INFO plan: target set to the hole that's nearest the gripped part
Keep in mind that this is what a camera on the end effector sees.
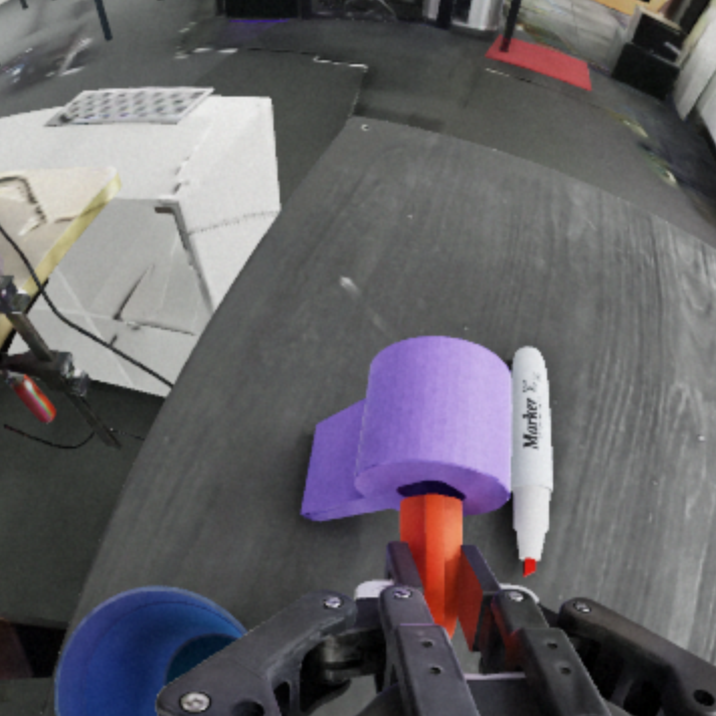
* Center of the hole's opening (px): (431, 493)
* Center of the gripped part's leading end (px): (431, 501)
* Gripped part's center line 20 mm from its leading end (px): (431, 554)
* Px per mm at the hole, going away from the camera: 0.9
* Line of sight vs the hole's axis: 70.3 deg
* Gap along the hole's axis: 1.5 mm
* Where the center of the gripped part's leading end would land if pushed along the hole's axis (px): (431, 497)
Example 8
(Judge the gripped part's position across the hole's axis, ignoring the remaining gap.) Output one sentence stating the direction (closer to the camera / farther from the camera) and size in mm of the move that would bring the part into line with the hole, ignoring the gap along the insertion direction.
Move it 4.8 mm closer to the camera.
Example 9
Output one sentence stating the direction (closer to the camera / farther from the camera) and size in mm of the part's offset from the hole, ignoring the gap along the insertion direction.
The part is 4.8 mm farther from the camera.
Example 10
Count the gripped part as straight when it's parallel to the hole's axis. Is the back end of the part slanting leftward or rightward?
It slants rightward.
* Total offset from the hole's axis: 4.8 mm
